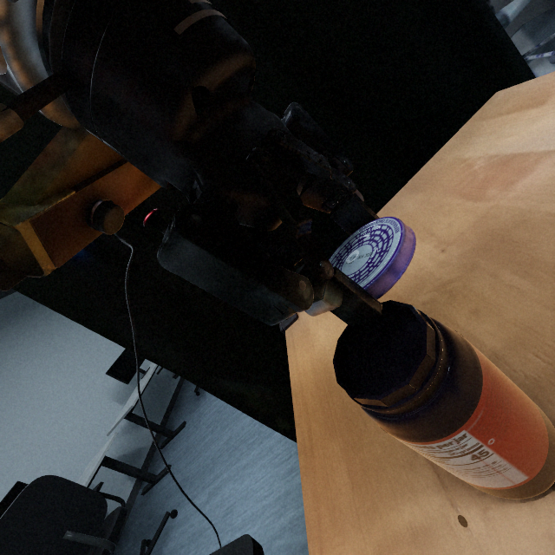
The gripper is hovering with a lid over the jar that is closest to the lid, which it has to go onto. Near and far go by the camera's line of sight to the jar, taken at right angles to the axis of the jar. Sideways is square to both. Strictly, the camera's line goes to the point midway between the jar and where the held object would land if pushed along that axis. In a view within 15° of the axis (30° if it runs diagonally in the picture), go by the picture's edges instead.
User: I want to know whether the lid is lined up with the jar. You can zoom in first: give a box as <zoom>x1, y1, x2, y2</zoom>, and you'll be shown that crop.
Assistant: <zoom>210, 170, 530, 490</zoom>
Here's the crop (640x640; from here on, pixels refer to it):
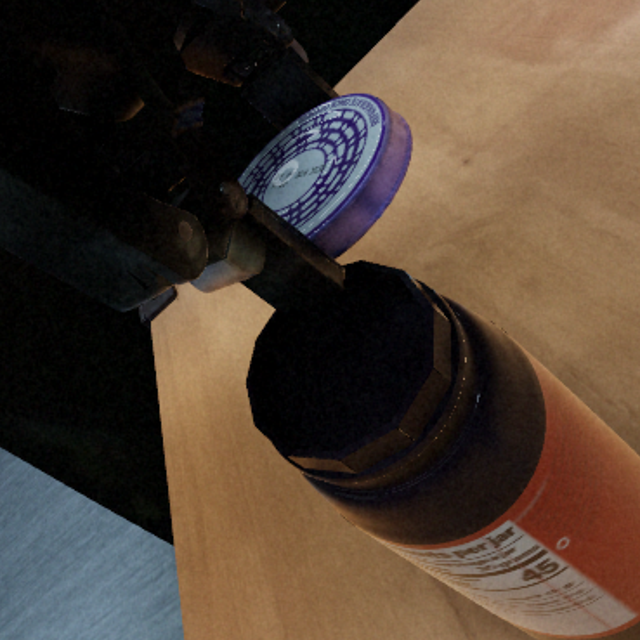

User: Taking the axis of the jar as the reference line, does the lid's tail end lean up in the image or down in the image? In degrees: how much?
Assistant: Down, 1°

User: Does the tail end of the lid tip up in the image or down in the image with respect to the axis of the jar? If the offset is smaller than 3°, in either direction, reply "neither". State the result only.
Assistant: neither

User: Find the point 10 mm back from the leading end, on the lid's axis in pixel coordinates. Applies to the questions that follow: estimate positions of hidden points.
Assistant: [288, 176]

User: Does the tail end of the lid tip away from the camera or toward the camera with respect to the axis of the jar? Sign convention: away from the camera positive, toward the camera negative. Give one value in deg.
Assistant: 1

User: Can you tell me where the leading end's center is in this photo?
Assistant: [310, 194]

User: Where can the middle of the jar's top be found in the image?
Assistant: [326, 350]

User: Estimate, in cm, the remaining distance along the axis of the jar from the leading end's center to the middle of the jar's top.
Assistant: 1.9 cm

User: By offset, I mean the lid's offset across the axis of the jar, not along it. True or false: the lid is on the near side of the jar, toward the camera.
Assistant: False

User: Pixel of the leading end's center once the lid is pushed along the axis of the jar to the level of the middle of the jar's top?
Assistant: [347, 228]

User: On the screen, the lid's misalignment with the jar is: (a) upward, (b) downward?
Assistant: (a) upward
